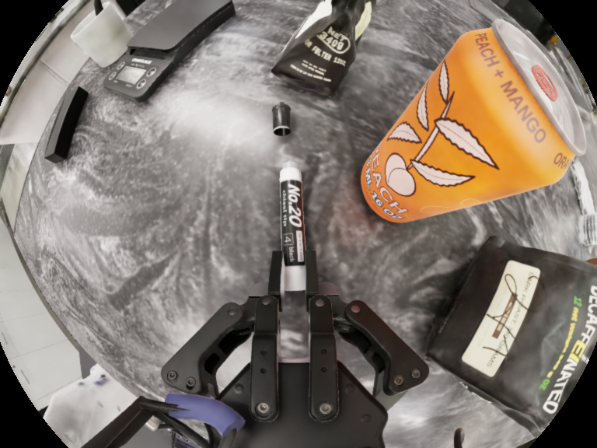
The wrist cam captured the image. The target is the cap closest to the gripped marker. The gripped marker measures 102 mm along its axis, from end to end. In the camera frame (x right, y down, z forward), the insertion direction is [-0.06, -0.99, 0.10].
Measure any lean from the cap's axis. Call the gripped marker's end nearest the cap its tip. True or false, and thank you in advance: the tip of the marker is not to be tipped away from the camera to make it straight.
True

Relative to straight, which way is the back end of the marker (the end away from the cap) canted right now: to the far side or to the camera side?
Camera side

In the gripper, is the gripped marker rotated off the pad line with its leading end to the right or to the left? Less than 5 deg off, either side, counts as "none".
none

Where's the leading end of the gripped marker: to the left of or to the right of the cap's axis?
Right

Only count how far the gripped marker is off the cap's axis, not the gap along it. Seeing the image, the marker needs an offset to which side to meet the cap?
The left
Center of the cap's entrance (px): [282, 132]
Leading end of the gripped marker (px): [289, 160]
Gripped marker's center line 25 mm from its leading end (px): [291, 188]
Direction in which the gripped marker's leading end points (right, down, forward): [-0.05, -0.98, 0.21]
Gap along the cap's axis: 26.5 mm
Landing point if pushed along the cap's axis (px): [288, 133]
